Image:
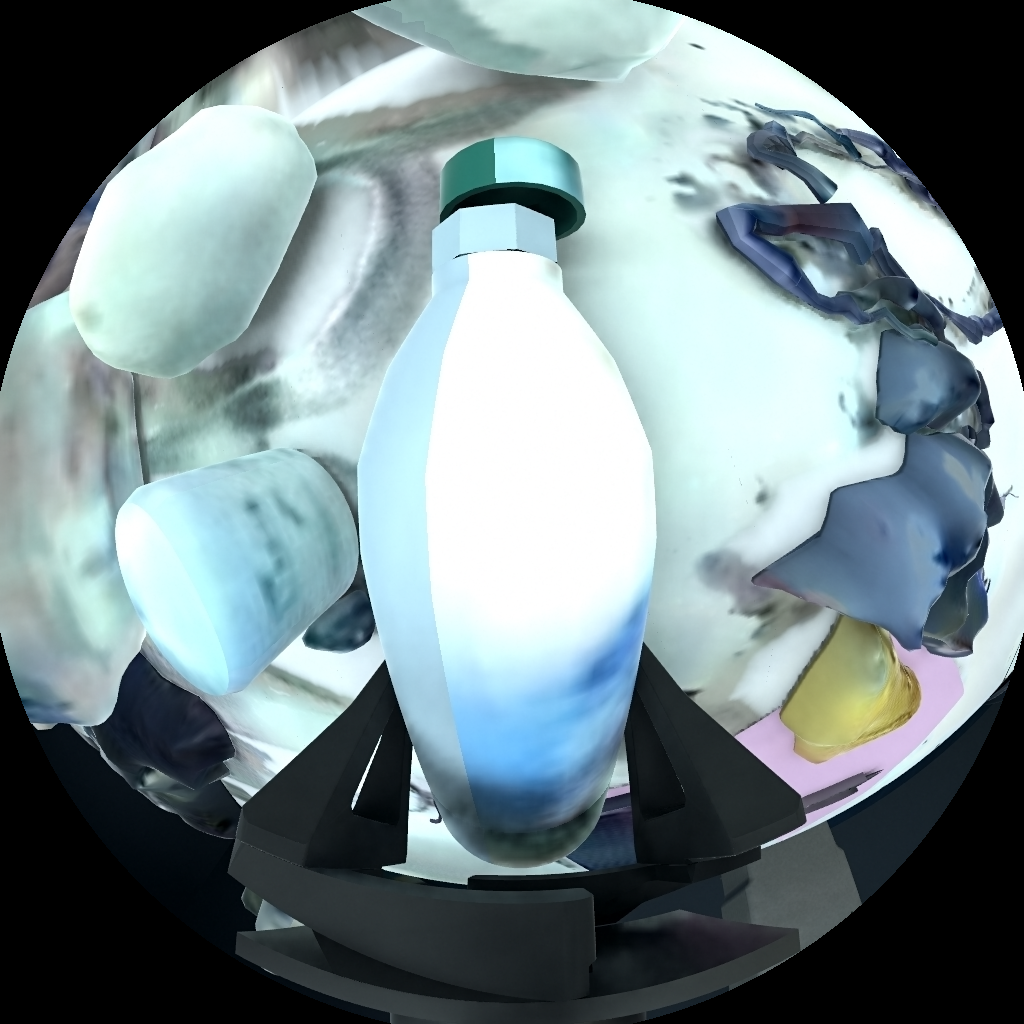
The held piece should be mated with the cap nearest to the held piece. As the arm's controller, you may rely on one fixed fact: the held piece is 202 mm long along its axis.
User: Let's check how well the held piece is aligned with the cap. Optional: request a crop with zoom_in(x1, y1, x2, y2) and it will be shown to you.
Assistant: zoom_in(270, 190, 810, 730)
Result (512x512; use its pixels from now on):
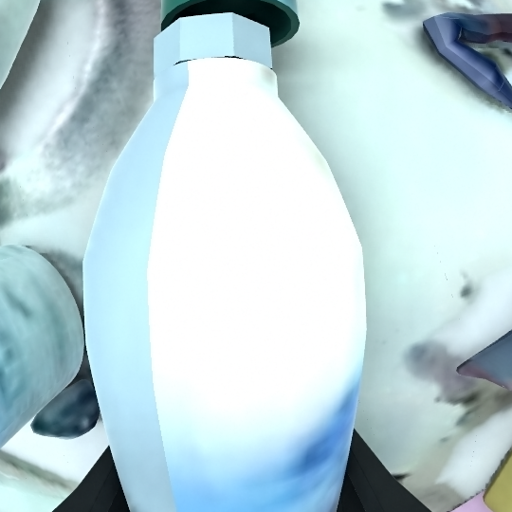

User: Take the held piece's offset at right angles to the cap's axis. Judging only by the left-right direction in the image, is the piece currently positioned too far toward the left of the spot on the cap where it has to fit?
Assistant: Yes

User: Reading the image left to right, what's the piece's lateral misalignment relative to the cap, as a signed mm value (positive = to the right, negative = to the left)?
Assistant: -4 mm

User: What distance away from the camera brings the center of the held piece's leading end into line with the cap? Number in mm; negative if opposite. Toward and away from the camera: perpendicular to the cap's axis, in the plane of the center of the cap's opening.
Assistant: 0

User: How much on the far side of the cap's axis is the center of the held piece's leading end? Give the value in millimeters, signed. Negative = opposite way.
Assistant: 0

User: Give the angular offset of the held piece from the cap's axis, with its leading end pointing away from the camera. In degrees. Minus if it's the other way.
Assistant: 0

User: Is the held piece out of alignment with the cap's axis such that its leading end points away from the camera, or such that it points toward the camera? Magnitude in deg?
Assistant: 0 degrees
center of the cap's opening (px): [230, 28]
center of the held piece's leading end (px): [213, 40]
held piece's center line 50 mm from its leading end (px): [221, 236]
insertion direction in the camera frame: [-0.04, -0.96, -0.29]
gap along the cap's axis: 4 mm
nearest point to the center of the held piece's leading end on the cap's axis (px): [231, 40]
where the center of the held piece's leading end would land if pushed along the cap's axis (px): [212, 28]
